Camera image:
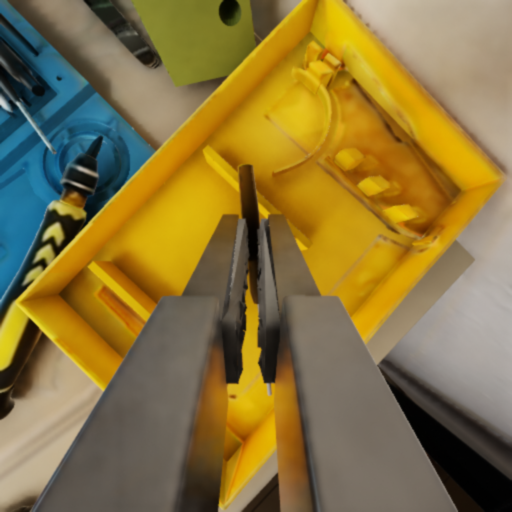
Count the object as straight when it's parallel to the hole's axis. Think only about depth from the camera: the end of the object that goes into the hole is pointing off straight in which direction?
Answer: Toward the camera
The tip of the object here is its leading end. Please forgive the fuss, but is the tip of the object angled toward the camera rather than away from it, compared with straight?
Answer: Yes
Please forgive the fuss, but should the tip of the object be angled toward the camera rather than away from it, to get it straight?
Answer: No
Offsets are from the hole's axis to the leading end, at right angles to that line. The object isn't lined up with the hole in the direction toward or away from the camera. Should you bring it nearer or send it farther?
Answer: Farther
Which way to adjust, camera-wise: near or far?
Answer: Far.
